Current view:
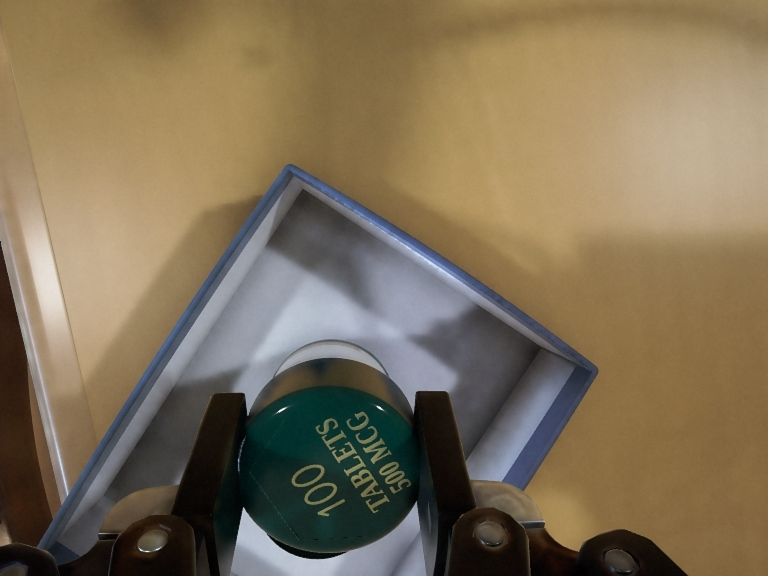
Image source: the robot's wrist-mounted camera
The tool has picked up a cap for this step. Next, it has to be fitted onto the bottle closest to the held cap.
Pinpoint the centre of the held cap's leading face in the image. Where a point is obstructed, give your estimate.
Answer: (331, 433)
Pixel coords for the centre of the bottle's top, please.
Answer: (318, 498)
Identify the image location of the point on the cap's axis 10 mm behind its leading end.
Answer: (330, 457)
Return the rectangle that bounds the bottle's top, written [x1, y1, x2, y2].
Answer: [254, 437, 380, 559]
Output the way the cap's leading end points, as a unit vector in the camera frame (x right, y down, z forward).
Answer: [-0.05, -0.28, 0.96]
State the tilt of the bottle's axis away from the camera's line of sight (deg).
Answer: 22
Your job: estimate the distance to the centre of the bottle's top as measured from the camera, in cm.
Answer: 16.1 cm
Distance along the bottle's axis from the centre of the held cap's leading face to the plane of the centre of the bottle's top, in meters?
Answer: 0.0069 m
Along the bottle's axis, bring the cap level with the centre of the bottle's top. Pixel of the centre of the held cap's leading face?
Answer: (332, 425)
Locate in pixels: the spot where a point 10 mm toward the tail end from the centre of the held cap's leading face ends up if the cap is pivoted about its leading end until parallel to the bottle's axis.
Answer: (330, 447)
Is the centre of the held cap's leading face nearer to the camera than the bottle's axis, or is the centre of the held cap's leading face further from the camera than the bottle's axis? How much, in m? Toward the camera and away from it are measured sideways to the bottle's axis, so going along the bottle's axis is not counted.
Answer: 0.0186 m nearer
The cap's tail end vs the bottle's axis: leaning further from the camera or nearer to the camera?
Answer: Further
